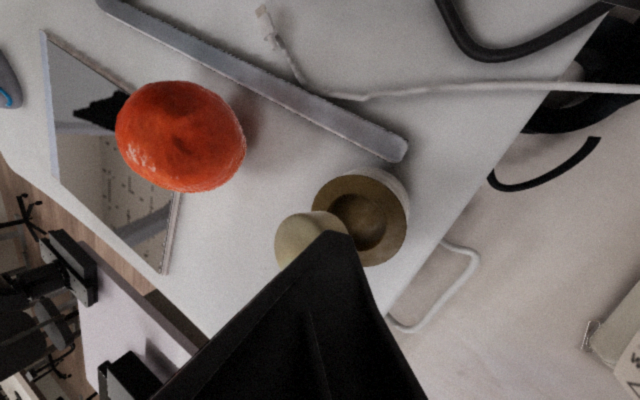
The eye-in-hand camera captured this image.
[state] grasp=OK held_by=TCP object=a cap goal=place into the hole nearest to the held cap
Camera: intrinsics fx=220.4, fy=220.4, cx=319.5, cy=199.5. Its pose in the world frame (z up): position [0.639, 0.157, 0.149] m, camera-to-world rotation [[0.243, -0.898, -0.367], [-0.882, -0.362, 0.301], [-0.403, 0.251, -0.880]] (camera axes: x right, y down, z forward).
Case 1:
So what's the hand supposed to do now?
Tilt the cap's rear end 11.4° right and 11.5° down in the image, pivoting on its leading end. Move the cap 7 mm right. Then slide it straight in.
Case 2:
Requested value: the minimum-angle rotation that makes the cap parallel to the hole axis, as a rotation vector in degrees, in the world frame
[14, -8, 0]
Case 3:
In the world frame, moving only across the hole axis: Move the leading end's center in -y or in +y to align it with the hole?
-y
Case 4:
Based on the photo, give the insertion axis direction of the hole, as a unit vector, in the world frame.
[0.00, 0.00, -1.00]
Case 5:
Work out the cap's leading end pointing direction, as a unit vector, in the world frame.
[-0.14, -0.24, -0.96]
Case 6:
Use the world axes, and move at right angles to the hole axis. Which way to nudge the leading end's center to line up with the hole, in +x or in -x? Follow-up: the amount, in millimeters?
+x, 2 mm
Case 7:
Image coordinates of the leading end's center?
(322, 243)
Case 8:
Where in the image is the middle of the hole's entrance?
(354, 223)
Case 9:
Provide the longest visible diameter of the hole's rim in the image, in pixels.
62 px
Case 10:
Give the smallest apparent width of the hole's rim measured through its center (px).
55 px
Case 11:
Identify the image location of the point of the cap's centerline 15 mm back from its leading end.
(301, 250)
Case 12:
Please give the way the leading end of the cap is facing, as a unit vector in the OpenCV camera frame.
[0.57, -0.03, 0.82]
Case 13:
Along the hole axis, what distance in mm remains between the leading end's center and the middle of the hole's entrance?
29 mm
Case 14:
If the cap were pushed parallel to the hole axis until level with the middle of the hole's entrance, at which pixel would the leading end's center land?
(342, 221)
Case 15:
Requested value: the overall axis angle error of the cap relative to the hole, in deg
16.3°
